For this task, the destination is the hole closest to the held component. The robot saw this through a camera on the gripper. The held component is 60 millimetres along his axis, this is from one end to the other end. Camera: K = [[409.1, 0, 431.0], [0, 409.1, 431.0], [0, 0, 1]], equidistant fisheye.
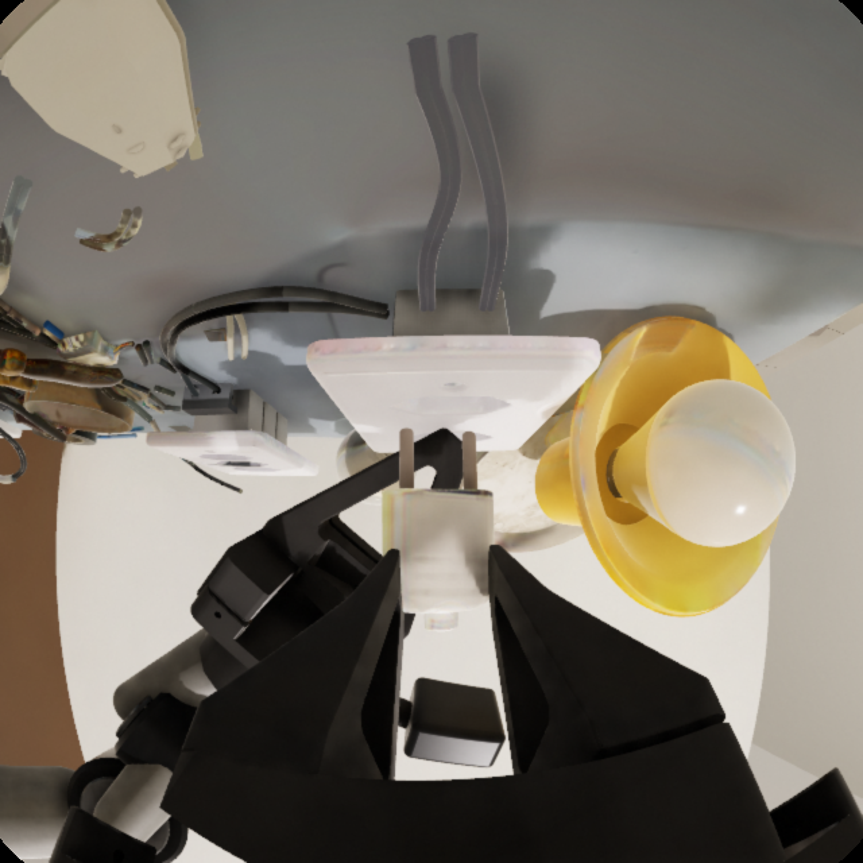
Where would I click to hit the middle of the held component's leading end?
(438, 430)
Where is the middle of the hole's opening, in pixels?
(452, 406)
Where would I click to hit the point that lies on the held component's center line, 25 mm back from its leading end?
(439, 512)
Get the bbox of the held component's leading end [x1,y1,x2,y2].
[399, 426, 476, 433]
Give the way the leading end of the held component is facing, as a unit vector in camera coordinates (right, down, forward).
[-0.01, -0.97, 0.24]
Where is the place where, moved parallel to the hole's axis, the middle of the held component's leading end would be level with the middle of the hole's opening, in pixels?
(437, 403)
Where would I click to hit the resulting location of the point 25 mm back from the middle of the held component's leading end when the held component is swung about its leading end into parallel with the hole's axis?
(439, 512)
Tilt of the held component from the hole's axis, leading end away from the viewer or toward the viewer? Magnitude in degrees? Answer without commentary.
0.5 degrees away
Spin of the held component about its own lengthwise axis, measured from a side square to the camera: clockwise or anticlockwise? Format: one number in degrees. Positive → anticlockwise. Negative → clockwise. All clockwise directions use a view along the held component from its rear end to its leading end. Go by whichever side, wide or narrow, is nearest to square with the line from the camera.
-15.7
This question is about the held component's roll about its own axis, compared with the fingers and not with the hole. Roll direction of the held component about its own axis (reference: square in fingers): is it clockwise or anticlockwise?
clockwise
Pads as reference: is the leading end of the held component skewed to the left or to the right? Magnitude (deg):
1.3 degrees right
